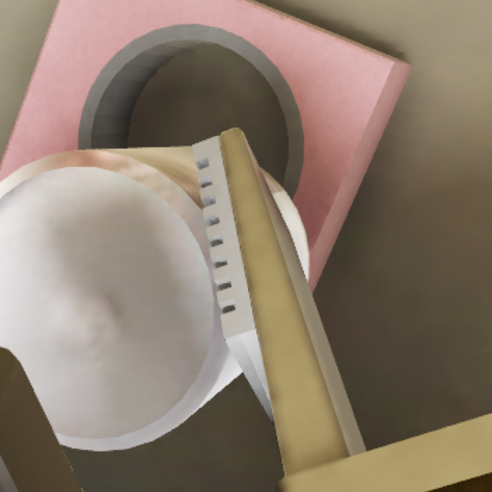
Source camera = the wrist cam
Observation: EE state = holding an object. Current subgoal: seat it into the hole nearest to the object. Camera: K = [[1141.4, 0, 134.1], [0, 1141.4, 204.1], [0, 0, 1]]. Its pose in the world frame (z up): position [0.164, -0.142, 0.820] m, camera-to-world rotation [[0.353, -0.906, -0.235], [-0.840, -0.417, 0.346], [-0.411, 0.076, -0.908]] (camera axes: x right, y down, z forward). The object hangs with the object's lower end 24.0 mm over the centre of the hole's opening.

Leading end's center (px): (198, 259)
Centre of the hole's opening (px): (185, 146)
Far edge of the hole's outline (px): (92, 167)
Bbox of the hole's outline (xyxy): [91, 39, 288, 252]
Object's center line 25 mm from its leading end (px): (158, 274)
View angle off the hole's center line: 22°
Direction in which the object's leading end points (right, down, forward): [0.34, -0.06, 0.94]
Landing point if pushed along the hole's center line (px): (238, 245)
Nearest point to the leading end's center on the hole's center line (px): (141, 150)
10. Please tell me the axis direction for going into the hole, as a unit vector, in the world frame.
[0.00, 0.00, -1.00]
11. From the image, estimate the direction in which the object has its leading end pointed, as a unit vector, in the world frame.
[-0.04, 0.07, -1.00]
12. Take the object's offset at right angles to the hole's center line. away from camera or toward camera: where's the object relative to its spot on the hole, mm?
toward camera, 7.5 mm
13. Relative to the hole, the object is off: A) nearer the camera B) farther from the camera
A
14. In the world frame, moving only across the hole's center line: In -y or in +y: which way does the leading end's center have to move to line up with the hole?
+y
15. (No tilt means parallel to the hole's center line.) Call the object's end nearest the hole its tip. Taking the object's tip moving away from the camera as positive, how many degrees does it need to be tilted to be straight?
-5°
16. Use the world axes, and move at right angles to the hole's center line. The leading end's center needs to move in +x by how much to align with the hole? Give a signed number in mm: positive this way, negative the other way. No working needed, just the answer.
14.8
